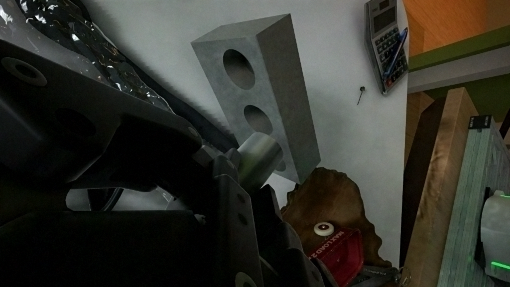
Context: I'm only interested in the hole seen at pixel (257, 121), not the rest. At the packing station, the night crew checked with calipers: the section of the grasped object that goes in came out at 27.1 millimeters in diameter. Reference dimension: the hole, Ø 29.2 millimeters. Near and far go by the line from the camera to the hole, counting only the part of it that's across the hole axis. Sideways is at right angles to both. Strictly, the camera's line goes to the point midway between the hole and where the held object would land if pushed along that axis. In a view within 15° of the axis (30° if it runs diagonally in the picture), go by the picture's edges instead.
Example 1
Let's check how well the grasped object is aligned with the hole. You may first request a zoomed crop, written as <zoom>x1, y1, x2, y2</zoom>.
<zoom>190, 50, 350, 210</zoom>
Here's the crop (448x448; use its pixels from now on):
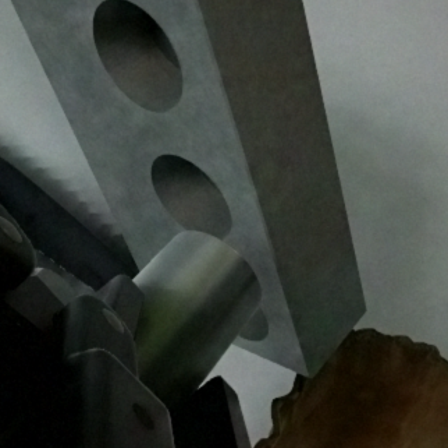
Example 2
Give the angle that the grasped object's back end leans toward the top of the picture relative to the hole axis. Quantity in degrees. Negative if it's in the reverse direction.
-3
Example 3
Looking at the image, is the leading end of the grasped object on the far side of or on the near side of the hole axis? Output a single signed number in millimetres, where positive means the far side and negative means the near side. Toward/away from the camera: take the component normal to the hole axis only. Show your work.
Leading end at (216, 272), hole at (190, 199)
Gap along the axis ≈ 17.6 mm
Pushed straight in, it lands at (259, 229)
Its miss has a component of 29.9 px to the near side
Scale that way ≈ 1.99 px/mm
Offset = 29.9 / 1.99 = 15.0 mm
=> -15.0
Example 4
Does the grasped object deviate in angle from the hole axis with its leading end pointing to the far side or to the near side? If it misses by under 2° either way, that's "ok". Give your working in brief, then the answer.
Leading end at (216, 272)
30 mm back along its center line: (140, 360)
If it were straight, that would be at (132, 356)
The difference has a component of 3.0 px to the near side
At about 1.4 px/mm, that's 3.0 / 1.4 = 2.1 mm
Its back end leans asin(2.1 / 30) = 4° that way, so its leading end points to the far side
=> Far side
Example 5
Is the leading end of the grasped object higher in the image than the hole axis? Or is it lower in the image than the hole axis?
Lower
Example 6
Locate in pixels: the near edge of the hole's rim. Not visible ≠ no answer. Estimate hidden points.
(209, 177)
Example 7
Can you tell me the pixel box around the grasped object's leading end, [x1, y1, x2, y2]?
[172, 229, 263, 312]
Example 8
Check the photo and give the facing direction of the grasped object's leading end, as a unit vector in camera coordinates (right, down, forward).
[0.58, -0.64, 0.50]
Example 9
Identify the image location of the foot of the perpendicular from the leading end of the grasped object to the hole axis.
(147, 237)
